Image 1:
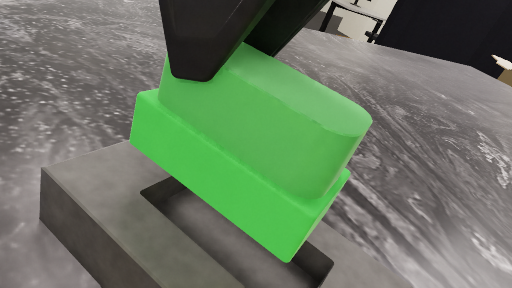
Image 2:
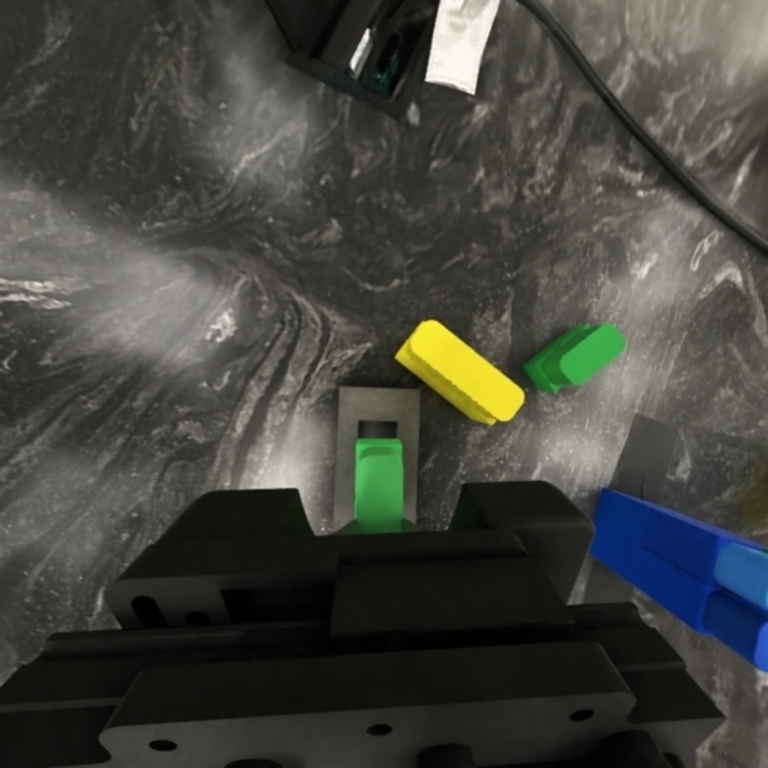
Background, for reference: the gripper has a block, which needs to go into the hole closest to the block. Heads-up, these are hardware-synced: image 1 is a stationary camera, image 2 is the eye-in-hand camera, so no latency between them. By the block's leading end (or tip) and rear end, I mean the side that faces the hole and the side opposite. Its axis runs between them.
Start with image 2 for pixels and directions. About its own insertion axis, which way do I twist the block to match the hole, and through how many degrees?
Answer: Clockwise, through 2 degrees.
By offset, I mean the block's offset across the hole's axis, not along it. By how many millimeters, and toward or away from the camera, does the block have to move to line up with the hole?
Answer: 10 mm toward the camera.
